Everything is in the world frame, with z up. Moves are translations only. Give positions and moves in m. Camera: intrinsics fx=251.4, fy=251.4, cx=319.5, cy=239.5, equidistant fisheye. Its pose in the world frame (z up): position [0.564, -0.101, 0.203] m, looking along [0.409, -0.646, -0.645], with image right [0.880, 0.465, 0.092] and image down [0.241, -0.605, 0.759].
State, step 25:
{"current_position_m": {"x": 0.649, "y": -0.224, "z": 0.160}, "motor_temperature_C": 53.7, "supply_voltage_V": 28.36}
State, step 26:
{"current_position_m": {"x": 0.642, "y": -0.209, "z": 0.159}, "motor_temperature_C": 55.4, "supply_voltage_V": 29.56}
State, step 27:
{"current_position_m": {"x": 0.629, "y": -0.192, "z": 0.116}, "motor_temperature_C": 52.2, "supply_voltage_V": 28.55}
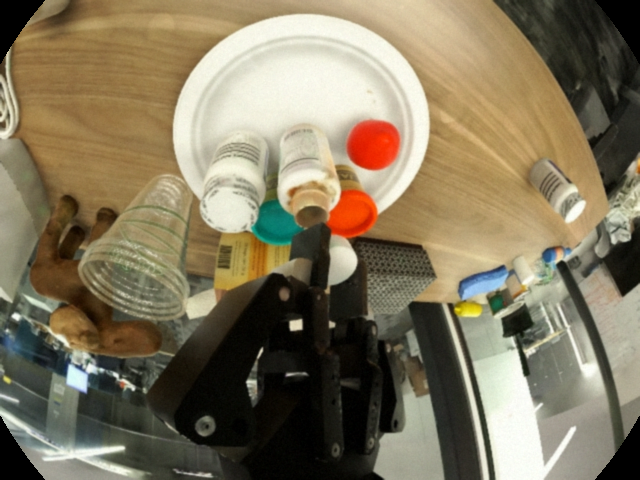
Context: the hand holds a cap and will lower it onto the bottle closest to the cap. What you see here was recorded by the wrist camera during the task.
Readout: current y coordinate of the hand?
-0.192 m
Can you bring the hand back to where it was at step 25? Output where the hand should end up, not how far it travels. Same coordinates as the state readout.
{"x": 0.649, "y": -0.224, "z": 0.160}
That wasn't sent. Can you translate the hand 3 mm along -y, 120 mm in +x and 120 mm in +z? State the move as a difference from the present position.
{"x": 0.120, "y": -0.003, "z": 0.120}
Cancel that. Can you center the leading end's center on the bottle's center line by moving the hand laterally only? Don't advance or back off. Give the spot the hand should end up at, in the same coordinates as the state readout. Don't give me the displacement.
{"x": 0.620, "y": -0.190, "z": 0.116}
